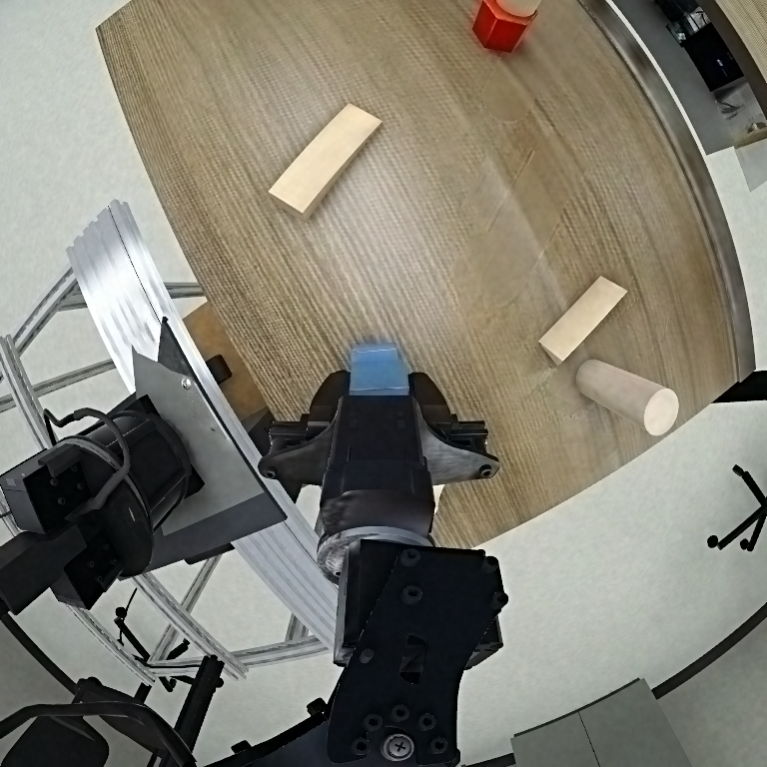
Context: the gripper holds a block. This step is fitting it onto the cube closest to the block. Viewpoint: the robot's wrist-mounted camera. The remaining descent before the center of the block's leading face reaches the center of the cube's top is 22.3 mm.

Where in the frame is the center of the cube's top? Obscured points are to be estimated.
(375, 373)

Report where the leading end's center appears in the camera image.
(379, 382)

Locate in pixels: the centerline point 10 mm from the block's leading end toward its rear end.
(379, 392)

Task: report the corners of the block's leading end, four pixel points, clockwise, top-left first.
(351, 361), (405, 358), (406, 403), (355, 405)

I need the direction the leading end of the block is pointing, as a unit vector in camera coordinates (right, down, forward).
[-0.01, -0.51, 0.86]

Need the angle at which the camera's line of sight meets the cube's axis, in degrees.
13

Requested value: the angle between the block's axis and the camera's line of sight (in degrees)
31

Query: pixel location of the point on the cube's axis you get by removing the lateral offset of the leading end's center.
(375, 382)

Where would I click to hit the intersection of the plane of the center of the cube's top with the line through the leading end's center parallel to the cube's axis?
(380, 374)

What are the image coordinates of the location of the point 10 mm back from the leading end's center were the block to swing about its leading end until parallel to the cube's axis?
(379, 387)

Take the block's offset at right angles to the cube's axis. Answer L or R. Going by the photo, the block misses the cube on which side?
R

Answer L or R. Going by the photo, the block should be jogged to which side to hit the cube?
L

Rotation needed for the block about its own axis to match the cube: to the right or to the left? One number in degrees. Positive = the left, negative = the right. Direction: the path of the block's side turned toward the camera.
3

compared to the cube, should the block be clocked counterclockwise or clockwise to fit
counterclockwise

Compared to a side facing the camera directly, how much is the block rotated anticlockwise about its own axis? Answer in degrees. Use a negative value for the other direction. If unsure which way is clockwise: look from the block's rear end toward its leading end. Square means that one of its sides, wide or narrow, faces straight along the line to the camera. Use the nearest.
3

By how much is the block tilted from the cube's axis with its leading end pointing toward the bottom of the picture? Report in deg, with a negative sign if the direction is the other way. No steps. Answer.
-17

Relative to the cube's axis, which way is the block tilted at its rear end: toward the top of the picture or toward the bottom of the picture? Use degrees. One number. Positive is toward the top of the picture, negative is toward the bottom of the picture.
-17

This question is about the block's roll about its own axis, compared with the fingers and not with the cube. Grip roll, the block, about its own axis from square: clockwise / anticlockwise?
anticlockwise

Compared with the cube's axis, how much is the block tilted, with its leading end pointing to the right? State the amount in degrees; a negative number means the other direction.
0
